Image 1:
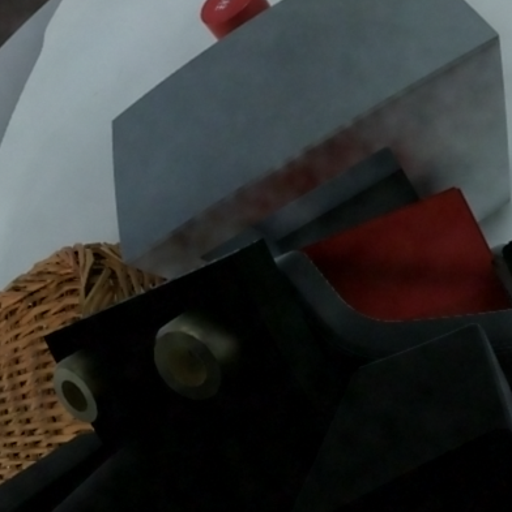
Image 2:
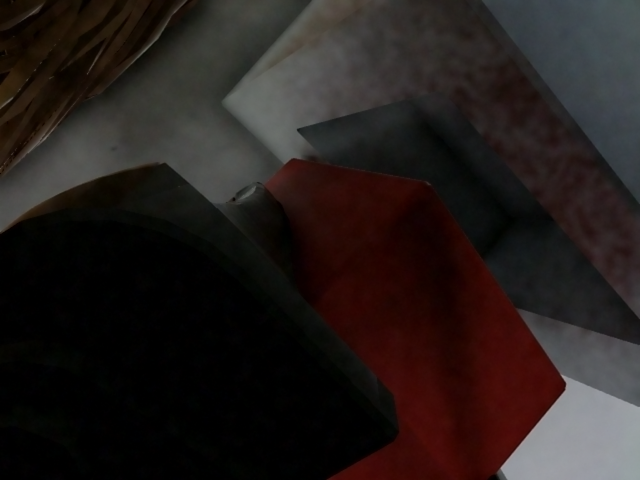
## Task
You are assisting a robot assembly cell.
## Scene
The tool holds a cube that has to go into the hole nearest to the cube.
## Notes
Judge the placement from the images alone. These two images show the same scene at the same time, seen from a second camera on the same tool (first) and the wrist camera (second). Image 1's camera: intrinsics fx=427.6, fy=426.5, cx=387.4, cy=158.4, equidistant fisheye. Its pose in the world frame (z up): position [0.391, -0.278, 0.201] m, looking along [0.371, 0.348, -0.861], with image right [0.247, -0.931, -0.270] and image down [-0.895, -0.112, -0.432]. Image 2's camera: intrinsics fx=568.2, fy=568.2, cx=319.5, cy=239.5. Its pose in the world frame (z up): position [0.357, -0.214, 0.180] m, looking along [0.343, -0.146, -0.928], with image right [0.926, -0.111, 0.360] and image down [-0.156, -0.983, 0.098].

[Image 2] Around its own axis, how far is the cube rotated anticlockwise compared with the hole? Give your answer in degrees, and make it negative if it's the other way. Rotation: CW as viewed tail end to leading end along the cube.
-7
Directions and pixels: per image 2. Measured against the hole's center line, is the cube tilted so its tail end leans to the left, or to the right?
left
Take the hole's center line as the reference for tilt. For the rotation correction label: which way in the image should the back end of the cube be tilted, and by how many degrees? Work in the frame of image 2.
Right, 5°
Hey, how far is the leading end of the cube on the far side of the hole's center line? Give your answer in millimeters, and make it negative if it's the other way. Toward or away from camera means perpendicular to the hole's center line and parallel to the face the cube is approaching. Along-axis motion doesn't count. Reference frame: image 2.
17.4
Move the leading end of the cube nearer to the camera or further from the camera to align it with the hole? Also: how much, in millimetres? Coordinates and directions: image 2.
nearer, 17.4 mm
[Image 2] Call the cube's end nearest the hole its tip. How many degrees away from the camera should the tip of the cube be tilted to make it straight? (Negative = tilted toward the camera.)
-2°
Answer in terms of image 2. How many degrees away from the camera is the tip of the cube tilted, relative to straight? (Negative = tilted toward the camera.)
2°
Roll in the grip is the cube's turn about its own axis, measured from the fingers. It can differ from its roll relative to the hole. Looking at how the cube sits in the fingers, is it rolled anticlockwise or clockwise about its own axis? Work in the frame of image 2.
clockwise
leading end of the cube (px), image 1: [380, 250]
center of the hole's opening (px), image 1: [331, 237]
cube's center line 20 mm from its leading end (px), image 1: [404, 313]
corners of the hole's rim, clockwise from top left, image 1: [197, 258], [388, 144], [432, 218], [296, 294]
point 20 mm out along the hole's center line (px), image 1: [362, 304]
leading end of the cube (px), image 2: [418, 259]
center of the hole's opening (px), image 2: [452, 223]
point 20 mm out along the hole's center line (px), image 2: [378, 319]
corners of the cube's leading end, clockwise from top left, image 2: [292, 155], [430, 178], [572, 387], [411, 303]
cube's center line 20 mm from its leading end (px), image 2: [347, 334]
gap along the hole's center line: 4.0 mm
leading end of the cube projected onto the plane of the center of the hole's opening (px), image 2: [430, 243]
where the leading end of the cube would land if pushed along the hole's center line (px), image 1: [374, 239]
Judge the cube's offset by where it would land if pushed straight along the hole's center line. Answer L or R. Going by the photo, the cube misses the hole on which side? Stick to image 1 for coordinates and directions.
R
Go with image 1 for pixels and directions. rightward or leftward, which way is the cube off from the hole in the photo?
rightward
